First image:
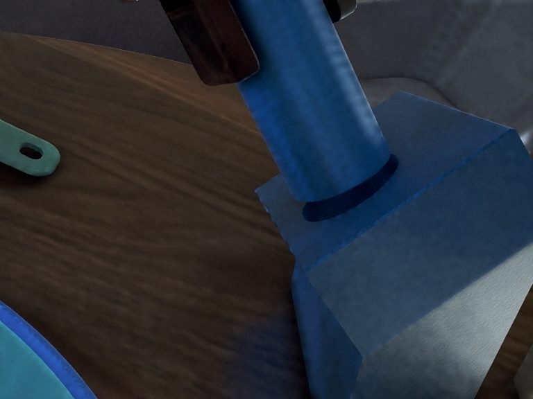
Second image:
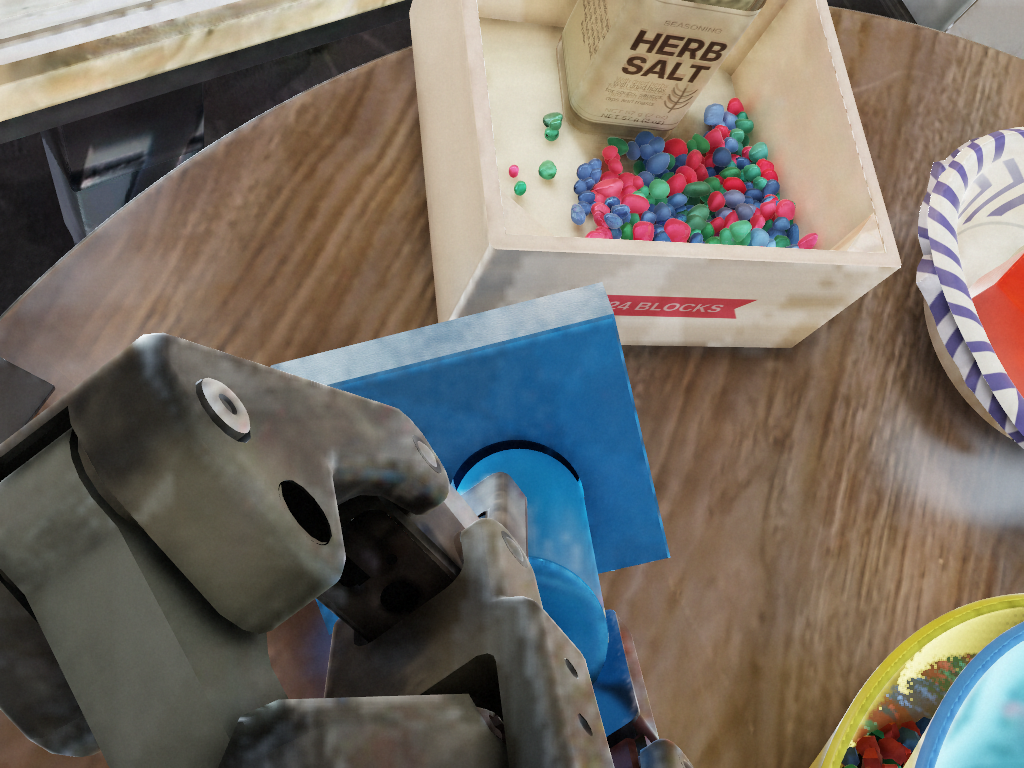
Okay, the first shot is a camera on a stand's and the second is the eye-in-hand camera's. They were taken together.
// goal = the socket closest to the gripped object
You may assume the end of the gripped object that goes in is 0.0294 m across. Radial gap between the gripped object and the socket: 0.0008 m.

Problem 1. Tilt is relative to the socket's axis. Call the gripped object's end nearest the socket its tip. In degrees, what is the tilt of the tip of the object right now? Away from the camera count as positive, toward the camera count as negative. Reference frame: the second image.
+7.0°

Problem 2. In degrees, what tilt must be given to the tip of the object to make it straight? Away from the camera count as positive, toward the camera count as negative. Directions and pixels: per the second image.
-7.0°

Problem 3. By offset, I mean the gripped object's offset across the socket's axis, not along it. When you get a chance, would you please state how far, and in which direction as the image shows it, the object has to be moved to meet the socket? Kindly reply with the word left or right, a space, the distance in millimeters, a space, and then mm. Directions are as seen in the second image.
left 0.6 mm
